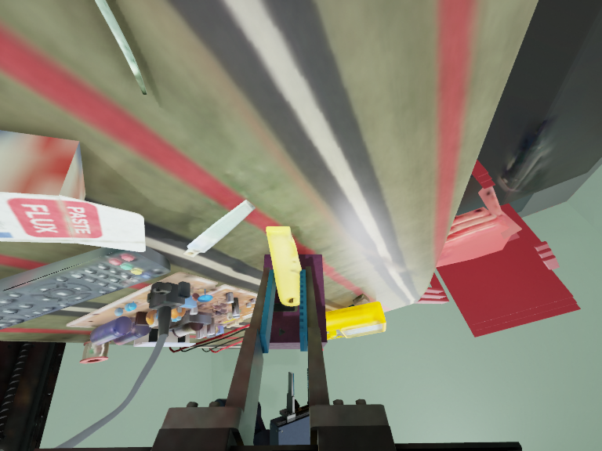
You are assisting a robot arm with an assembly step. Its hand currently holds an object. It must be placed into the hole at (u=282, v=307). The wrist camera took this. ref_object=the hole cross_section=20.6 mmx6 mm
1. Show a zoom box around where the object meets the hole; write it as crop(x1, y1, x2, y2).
crop(240, 240, 340, 340)
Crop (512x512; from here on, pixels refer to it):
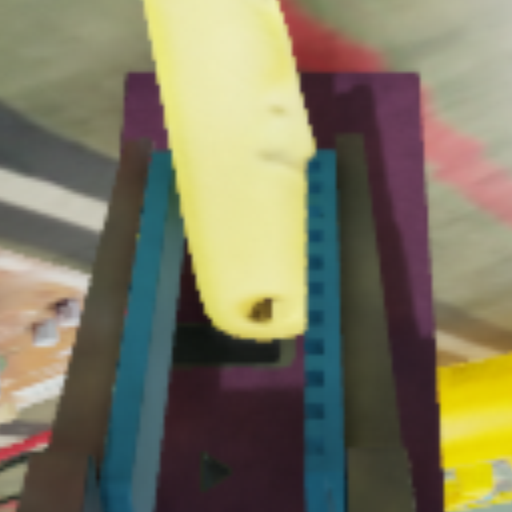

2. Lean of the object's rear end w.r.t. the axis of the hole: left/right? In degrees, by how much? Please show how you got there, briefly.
Leading end at (270, 330)
50 mm back along its center line: (238, 146)
If it were straight, that would be at (265, 220)
The difference has a component of 29.7 px left
At about 8.01 px/mm, that's 29.7 / 8.01 = 3.7 mm
Its rear end leans asin(3.7 / 50) = 4° that way, so its leading end points right
Answer: left, 4°

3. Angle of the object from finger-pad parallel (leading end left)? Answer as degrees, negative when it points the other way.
-2

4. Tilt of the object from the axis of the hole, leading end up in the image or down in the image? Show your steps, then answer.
Leading end at (270, 330)
50 mm back along its center line: (238, 146)
If it were straight, that would be at (265, 220)
The difference has a component of 77.2 px up in the image
At about 7.69 px/mm, that's 77.2 / 7.69 = 10.0 mm
Its rear end leans asin(10.0 / 50) = 12° that way, so its leading end points down in the image
Answer: down

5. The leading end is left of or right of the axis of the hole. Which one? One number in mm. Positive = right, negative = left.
8.6
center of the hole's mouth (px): (216, 345)
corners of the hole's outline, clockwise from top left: (153, 326), (281, 325), (280, 364), (151, 364)
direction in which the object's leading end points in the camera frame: [0.06, 0.69, 0.72]

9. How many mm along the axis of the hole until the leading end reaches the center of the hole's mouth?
Hard to tell when looking along the axis: roughly 0 to 14 mm. A look from the side would settle it.
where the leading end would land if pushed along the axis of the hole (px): (270, 341)
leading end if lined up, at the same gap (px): (214, 334)
